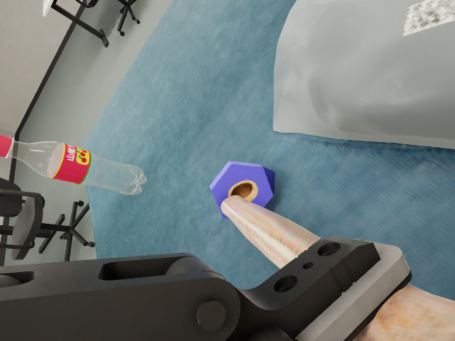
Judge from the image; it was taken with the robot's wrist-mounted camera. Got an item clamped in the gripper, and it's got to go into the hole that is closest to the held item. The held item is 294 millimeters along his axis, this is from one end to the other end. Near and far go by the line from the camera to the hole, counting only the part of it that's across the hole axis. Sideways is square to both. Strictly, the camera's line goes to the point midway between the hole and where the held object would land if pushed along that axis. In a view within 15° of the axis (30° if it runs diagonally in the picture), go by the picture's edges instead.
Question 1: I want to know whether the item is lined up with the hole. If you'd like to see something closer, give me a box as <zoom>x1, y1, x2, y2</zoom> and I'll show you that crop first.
<zoom>160, 170, 280, 290</zoom>
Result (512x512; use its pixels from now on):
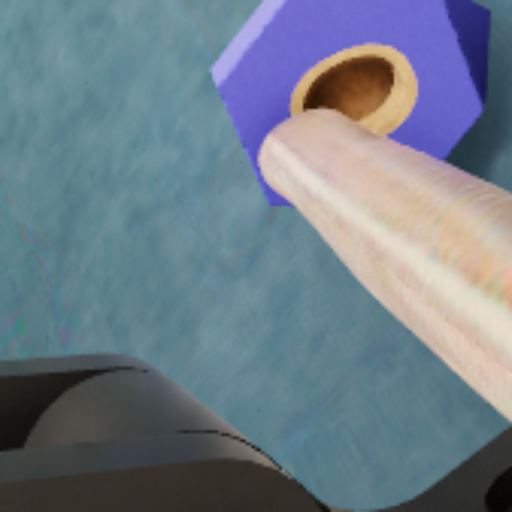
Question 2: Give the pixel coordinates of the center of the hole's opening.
(354, 99)
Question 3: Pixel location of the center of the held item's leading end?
(307, 151)
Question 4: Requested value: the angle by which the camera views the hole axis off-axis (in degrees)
23°
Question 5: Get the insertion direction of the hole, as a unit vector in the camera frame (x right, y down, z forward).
[-0.17, -0.23, 0.96]
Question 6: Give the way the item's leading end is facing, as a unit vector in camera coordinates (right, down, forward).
[-0.16, 0.00, 0.99]
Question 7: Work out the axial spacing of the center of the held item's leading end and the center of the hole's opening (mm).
4.1 mm
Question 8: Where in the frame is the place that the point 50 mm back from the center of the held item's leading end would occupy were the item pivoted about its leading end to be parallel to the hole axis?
(349, 230)
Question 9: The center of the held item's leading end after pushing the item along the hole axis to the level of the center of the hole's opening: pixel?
(305, 146)
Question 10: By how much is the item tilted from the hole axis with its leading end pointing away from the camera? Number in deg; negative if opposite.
12
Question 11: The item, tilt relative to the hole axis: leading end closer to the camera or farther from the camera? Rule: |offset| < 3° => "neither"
farther
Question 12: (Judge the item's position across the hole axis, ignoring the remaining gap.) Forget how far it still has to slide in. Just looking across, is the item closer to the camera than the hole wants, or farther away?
farther away
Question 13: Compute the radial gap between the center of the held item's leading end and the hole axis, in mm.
18.6 mm
